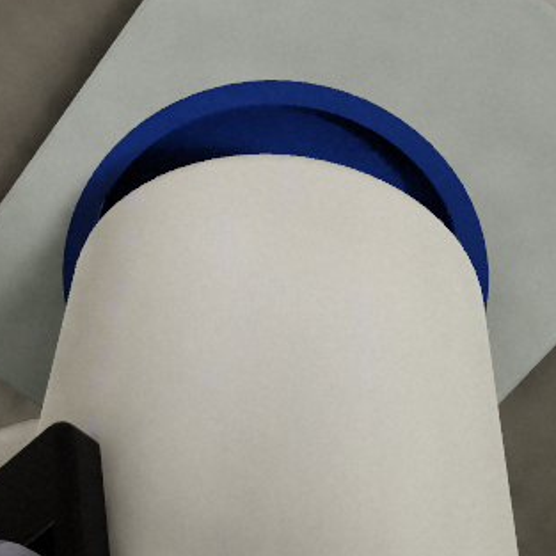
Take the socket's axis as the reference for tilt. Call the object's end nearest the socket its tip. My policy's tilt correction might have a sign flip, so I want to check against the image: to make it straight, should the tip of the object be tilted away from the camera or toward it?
The tip should be tilted away from the camera.

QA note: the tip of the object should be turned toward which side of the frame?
Left

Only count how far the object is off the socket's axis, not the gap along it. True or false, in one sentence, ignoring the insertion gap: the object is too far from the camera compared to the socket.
False, it is not too far from the camera.

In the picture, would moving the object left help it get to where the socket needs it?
Yes
